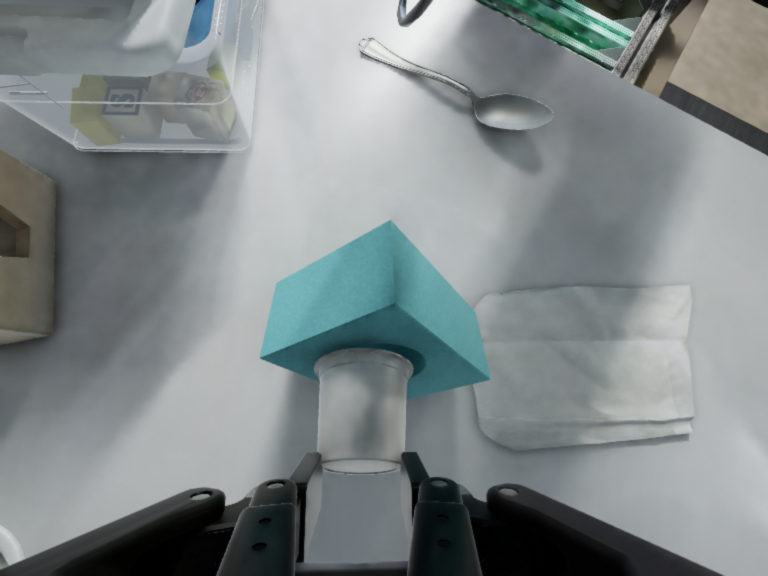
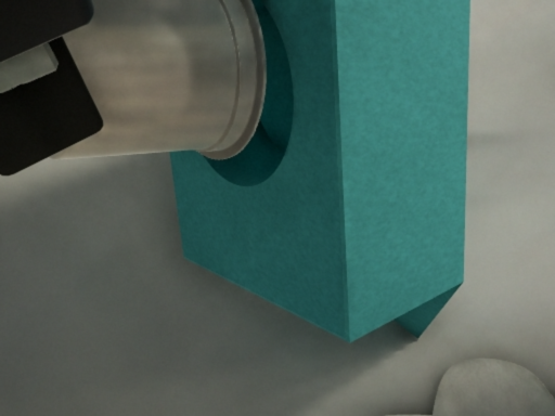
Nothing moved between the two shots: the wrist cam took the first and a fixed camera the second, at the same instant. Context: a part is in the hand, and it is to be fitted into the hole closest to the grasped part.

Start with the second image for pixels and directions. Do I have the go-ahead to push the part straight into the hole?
Not yet. Swing the part's tail end 2° toward the bottom of the picture, pivoting on its leading end. Shift the part 7 mm toward the bottom of the picture and 2 mm toward the viewer. Then slide it straight in.
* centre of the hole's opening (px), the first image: (375, 366)
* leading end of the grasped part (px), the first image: (364, 370)
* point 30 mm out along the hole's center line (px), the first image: (375, 426)
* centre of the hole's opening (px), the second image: (228, 88)
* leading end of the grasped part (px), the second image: (208, 64)
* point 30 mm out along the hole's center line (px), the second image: (123, 103)
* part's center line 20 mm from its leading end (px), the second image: (137, 68)
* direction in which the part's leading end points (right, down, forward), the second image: [0.78, -0.21, 0.59]
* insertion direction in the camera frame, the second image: [0.78, -0.24, 0.58]
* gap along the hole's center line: 4 mm
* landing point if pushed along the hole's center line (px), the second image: (221, 63)
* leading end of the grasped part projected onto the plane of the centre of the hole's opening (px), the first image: (364, 363)
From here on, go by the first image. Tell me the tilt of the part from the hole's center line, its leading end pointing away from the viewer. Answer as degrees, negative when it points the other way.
2
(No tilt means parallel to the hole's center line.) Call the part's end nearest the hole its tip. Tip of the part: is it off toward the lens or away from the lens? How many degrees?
Away from the lens, 2°
